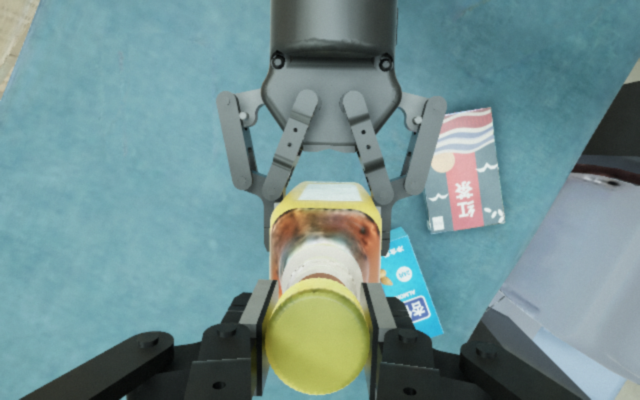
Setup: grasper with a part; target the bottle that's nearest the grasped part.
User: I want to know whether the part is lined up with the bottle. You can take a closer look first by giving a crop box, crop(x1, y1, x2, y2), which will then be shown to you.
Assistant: crop(230, 240, 390, 400)
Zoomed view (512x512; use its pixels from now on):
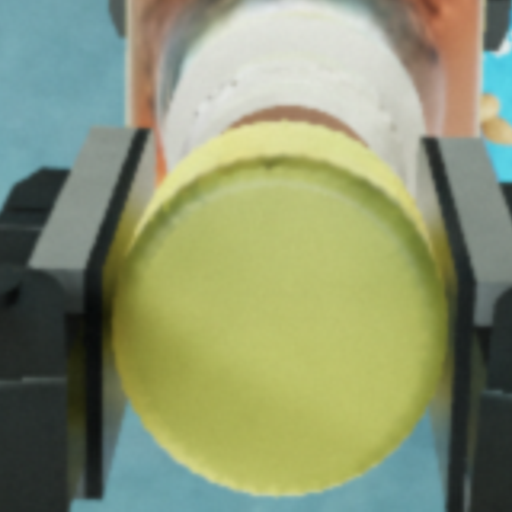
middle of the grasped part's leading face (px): (282,267)
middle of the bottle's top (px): (289,197)
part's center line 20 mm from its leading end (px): (279,327)
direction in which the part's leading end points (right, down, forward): [0.01, 0.01, 1.00]
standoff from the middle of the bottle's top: 13.7 mm
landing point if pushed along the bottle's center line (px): (288,218)
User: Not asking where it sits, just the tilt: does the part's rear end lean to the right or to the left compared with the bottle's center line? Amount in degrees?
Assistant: right, 1°
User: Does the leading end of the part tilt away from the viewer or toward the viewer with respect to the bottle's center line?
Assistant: away
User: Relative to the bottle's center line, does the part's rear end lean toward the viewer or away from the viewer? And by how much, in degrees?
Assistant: toward, 8°
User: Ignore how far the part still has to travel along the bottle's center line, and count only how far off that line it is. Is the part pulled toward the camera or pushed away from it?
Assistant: pushed
